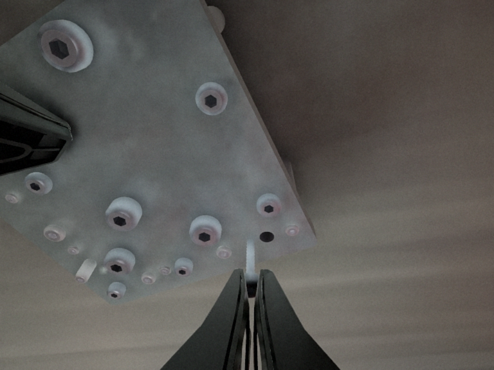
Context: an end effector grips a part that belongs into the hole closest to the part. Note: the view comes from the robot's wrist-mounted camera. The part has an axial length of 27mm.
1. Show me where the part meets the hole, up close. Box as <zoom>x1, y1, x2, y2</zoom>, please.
<zoom>190, 200, 290, 300</zoom>
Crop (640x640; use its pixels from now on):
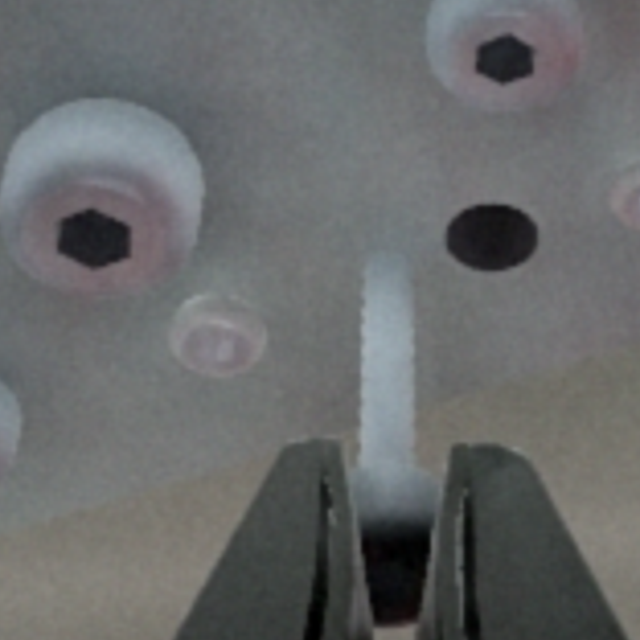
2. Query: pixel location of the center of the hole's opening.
x=491, y=237
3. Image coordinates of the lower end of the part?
x=388, y=266
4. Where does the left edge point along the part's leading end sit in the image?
x=363, y=266
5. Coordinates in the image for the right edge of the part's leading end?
x=413, y=265
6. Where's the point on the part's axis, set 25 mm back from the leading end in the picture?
x=386, y=548
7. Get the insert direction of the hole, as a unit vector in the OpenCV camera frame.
[0.03, -0.56, 0.83]
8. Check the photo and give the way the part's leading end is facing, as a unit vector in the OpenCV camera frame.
[0.01, -0.43, 0.90]
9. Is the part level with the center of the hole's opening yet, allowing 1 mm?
Yes
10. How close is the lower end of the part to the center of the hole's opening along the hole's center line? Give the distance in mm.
0 mm
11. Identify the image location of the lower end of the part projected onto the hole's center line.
x=492, y=242
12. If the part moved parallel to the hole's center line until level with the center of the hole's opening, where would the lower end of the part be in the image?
x=388, y=261
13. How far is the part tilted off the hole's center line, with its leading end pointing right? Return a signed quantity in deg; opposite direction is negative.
-1
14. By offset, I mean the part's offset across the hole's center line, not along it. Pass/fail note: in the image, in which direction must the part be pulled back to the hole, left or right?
Right
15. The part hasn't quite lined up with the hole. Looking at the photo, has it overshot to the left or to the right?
It has overshot to the left.
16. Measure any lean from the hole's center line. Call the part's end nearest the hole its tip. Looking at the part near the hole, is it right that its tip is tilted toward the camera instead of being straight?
No
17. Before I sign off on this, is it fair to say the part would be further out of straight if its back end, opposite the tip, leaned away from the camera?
No
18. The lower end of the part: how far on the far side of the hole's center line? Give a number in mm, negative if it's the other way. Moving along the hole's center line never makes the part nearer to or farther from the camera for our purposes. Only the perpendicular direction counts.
+2
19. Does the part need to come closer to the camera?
Yes.
